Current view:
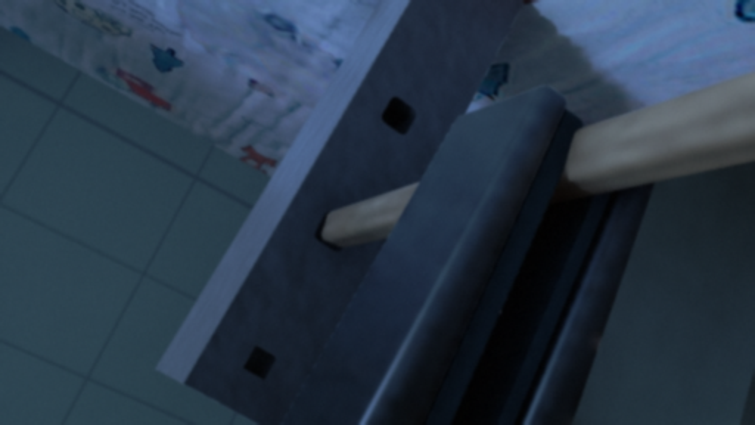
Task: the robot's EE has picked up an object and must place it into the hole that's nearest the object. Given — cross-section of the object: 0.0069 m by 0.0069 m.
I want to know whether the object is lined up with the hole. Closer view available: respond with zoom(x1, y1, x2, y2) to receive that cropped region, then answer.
zoom(250, 160, 400, 310)
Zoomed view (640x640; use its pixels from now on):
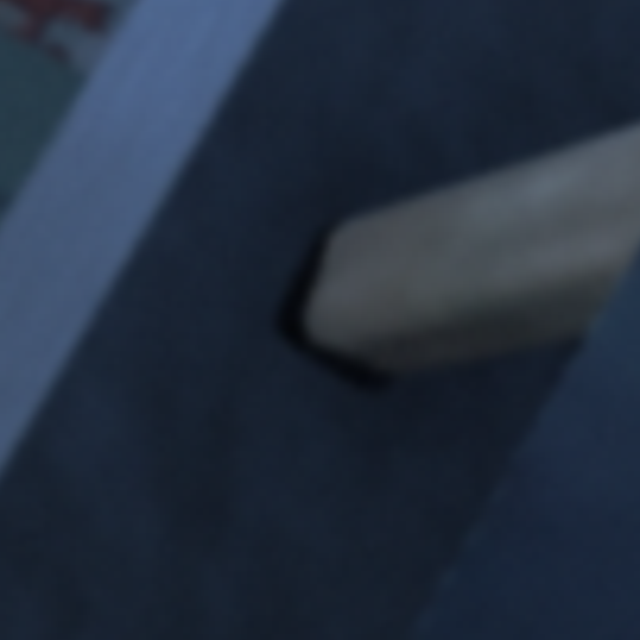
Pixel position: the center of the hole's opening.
[357, 307]
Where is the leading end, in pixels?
[362, 302]
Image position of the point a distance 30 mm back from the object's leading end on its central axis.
[608, 236]
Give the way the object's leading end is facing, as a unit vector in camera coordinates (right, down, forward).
[-0.41, 0.12, 0.91]
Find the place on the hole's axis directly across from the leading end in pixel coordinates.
[424, 285]
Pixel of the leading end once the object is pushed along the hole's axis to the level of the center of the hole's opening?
[298, 322]
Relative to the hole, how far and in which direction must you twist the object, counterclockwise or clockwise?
Twist it 12° clockwise.
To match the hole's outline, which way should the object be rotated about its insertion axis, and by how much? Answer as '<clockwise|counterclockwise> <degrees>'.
clockwise 12
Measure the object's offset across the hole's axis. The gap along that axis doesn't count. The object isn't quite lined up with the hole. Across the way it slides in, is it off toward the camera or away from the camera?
toward
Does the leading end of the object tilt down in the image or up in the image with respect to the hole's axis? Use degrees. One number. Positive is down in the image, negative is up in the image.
-1
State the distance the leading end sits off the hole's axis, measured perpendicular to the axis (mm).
4 mm
